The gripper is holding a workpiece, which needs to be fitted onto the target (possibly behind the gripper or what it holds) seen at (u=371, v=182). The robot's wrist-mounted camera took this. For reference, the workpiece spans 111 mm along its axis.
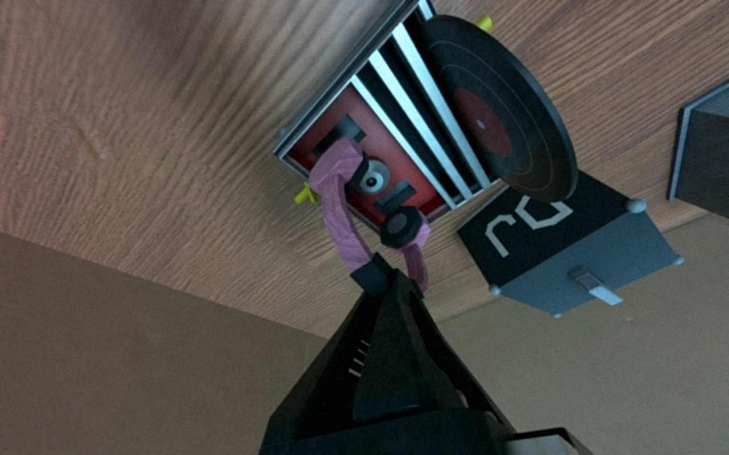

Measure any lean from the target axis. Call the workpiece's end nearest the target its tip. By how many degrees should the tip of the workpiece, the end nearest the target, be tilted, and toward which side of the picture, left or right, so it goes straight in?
2° to the left

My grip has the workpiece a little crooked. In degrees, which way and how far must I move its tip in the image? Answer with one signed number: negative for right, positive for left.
2°

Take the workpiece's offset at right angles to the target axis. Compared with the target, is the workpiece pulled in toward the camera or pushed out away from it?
Pushed out

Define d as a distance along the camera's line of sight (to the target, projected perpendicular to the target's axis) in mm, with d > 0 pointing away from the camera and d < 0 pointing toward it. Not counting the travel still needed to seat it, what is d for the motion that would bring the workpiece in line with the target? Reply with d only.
-3
